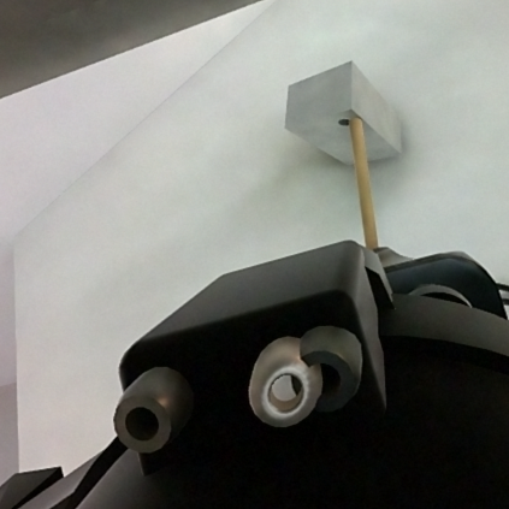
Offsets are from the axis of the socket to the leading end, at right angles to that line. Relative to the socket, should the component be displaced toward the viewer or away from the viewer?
Away from the viewer
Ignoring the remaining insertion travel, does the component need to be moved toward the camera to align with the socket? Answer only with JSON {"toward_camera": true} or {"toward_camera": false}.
{"toward_camera": false}
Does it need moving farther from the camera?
Yes.
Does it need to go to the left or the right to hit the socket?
left
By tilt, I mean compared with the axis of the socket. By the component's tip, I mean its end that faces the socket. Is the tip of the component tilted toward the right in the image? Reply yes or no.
no
